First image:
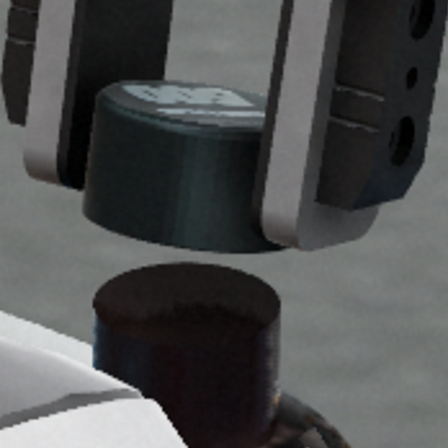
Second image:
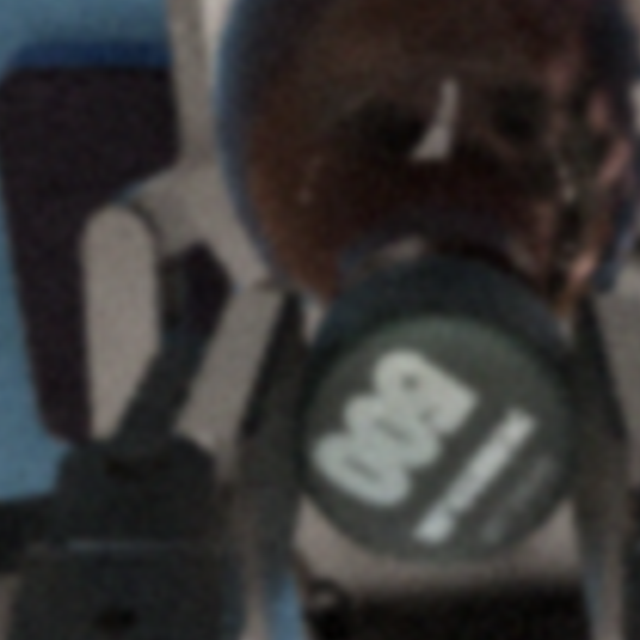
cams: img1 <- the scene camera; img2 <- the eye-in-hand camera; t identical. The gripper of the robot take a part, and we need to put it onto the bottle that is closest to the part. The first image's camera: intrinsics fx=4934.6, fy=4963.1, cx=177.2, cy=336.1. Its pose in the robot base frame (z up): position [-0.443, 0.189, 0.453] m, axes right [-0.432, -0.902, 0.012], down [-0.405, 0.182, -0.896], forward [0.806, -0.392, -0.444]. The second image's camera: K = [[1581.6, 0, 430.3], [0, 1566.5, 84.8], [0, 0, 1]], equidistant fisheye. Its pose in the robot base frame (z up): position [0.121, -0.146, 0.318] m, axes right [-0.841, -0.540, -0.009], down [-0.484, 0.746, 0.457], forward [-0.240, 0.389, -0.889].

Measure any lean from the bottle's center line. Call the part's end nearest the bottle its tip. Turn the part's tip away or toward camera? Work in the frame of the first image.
away
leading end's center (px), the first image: (190, 225)
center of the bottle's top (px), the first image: (186, 303)
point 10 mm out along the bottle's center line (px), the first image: (187, 231)
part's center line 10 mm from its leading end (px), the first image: (201, 148)
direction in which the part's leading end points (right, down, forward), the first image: [-0.13, 0.96, 0.24]
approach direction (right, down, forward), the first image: [-0.01, 0.90, 0.44]
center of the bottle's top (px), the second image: (438, 326)
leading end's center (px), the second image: (438, 381)
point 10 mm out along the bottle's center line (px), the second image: (438, 382)
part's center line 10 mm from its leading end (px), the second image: (437, 422)
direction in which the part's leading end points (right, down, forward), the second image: [0.02, -0.23, 0.97]
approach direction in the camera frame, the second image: [0.01, -0.46, 0.89]
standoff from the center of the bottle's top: 10.7 mm
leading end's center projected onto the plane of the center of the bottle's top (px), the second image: (438, 322)
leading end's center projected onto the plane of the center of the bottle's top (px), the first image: (189, 301)
